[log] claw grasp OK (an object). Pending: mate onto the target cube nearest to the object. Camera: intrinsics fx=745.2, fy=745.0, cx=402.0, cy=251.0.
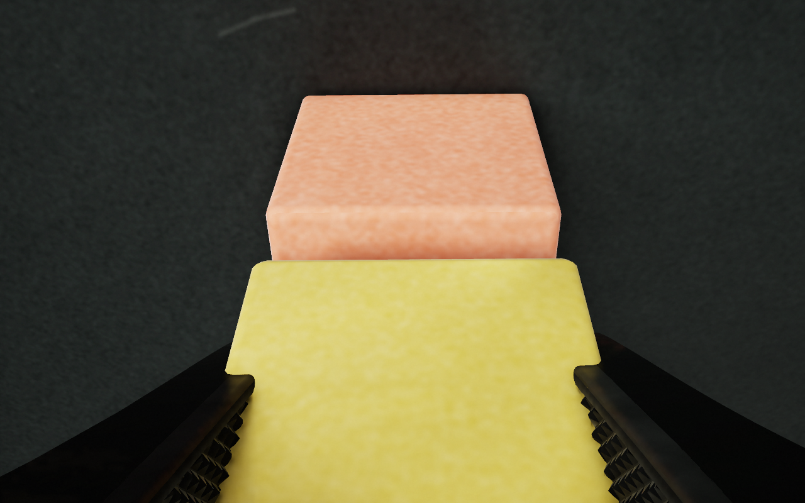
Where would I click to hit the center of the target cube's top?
[413, 327]

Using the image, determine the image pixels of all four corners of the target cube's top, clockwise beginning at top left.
[262, 211], [563, 212], [537, 423], [292, 420]

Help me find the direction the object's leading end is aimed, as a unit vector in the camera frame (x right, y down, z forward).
[0.02, -0.63, 0.78]

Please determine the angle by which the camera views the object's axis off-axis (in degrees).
48 degrees

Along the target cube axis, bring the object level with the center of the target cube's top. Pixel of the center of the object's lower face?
[416, 329]

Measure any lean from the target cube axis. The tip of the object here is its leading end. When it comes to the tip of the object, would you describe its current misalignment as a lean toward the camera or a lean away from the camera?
Toward

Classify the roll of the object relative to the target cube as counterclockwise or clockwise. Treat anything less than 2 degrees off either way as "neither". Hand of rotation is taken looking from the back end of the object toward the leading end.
neither

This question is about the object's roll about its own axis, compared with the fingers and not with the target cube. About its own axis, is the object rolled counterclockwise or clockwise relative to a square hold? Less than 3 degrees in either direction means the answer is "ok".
ok

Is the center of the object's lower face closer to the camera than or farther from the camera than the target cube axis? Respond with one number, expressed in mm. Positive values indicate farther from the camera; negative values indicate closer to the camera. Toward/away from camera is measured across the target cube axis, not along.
+0.2

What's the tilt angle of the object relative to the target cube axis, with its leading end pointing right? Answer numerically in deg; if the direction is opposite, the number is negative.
-1
